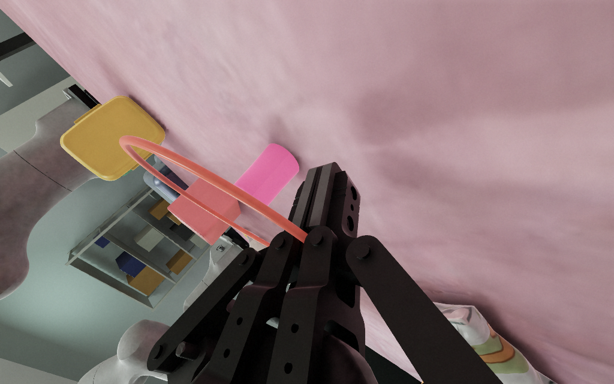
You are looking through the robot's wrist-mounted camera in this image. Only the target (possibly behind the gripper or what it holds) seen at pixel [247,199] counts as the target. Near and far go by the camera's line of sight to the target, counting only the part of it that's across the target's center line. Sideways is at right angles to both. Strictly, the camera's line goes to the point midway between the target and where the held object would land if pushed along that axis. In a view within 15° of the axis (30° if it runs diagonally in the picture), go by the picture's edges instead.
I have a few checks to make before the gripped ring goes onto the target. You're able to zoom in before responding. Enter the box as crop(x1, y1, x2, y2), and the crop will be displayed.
crop(90, 34, 440, 384)
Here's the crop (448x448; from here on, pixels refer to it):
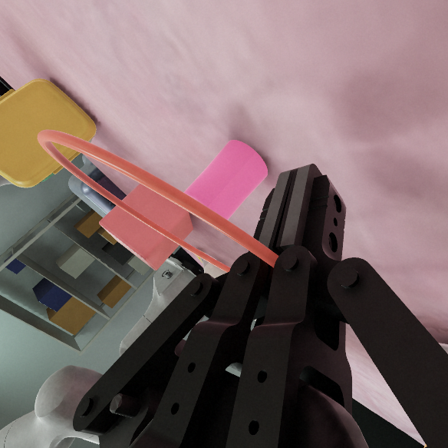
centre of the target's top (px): [201, 211]
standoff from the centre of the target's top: 14.4 mm
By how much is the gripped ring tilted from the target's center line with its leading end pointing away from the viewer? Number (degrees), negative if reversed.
-4
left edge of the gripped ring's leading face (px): [51, 145]
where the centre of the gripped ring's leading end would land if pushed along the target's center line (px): [211, 210]
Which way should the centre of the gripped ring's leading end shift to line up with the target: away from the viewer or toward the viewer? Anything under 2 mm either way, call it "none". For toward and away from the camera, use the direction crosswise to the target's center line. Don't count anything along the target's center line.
away
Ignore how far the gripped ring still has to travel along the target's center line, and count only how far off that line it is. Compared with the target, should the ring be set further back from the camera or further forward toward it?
Further back
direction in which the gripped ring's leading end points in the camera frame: [0.48, -0.82, 0.32]
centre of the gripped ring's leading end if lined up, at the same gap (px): [183, 231]
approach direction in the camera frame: [0.56, -0.72, 0.41]
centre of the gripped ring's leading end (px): [192, 232]
